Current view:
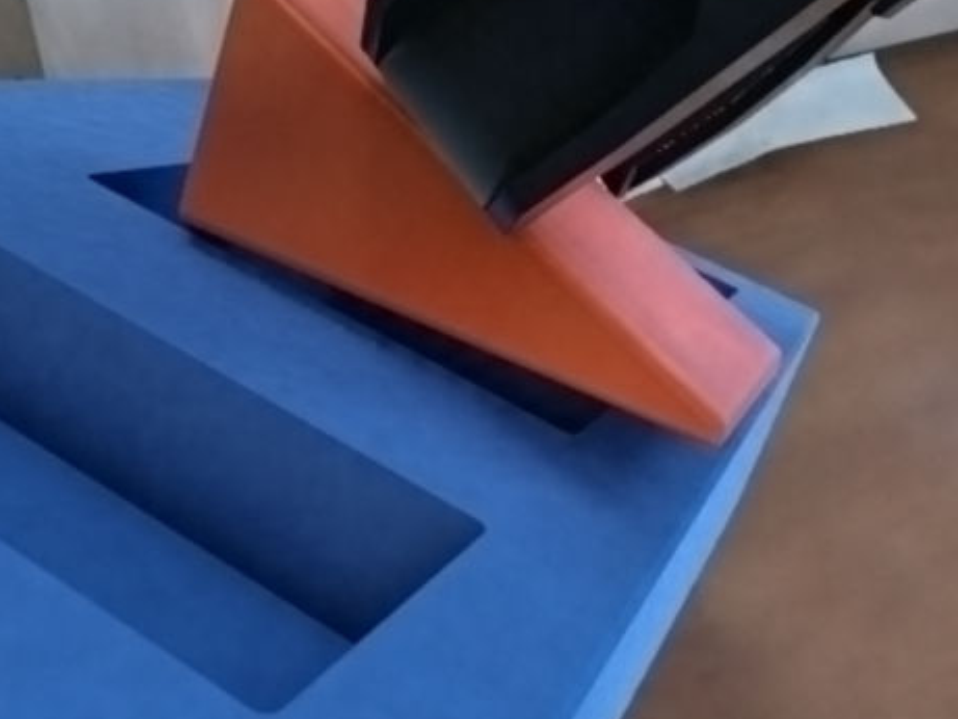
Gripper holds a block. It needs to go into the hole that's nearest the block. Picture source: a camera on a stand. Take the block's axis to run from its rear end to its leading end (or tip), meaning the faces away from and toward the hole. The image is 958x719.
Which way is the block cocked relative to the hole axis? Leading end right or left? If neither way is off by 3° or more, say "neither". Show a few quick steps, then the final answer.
Leading end at [482, 299]
10 mm back along its center line: [510, 207]
If it were straight, that would be at [517, 210]
The difference has a component of 7.8 px left
At about 9.91 px/mm, that's 7.8 / 9.91 = 0.8 mm
Its rear end leans asin(0.8 / 10) = 5° that way, so its leading end points right
So: Right
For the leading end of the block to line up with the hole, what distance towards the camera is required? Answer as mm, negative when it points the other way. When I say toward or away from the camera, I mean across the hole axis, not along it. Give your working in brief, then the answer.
Leading end at [482, 299], hole at [380, 274]
Gap along the axis ≈ 4.1 mm
Pushed straight in, it lands at [468, 335]
Its miss has a component of 24.9 px towards the camera
Scale that way ≈ 3.04 px/mm
Offset = 24.9 / 3.04 = 8.2 mm
So: -8.2
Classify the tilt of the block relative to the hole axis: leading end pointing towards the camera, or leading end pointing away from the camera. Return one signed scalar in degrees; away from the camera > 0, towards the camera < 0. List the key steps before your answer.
Leading end at [482, 299]
10 mm back along its center line: [510, 207]
If it were straight, that would be at [517, 210]
The difference has a component of 0.2 px away from the camera
At about 2.29 px/mm, that's 0.2 / 2.29 = 0.1 mm
Its rear end leans asin(0.1 / 10) = 1° that way, so its leading end points towards the camera
So: -1
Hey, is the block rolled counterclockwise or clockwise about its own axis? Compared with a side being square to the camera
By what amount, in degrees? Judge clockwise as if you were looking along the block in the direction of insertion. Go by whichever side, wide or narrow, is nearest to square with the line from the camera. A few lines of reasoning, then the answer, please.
Across its leading end, its midline runs from [250, 203] to [752, 410]
Square to the camera, that would run from [216, 216] to [754, 383]
So it's rolled about 17° clockwise
So: Clockwise, 17°
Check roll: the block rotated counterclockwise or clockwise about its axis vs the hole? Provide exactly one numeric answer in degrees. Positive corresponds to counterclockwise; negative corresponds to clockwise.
0
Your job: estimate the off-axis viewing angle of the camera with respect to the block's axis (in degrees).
73°
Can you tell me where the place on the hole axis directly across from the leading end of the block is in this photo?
[393, 240]
